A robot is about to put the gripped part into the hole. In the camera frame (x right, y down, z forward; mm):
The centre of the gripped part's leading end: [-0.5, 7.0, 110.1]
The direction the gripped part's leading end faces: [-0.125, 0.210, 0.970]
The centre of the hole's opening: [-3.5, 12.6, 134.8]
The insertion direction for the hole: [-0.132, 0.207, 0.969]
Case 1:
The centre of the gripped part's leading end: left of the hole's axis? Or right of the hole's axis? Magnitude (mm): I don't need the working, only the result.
0 mm
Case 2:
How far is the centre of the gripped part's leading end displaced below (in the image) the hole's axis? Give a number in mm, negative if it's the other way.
0
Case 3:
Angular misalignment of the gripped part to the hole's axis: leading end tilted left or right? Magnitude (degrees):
0°
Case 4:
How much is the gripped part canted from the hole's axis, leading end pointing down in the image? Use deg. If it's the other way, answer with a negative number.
0
